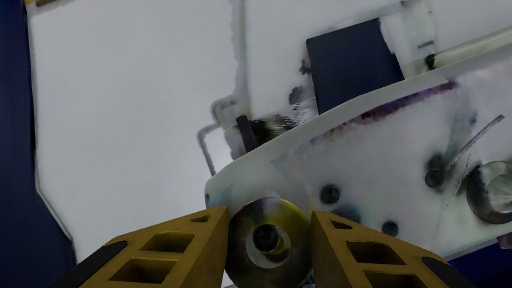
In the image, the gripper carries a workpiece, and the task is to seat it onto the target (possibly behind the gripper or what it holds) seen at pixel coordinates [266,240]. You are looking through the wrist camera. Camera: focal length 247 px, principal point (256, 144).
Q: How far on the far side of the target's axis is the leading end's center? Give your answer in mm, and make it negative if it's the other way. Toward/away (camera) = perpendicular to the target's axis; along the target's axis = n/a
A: -0.2
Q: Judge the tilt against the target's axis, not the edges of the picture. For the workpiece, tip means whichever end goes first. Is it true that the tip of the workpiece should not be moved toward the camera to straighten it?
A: No
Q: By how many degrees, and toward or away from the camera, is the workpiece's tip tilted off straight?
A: 5 degrees, away from the camera.
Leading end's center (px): (267, 243)
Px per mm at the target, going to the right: 2.4
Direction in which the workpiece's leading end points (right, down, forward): [0.07, 0.07, 1.00]
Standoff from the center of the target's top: 4.2 mm
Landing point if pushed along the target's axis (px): (266, 239)
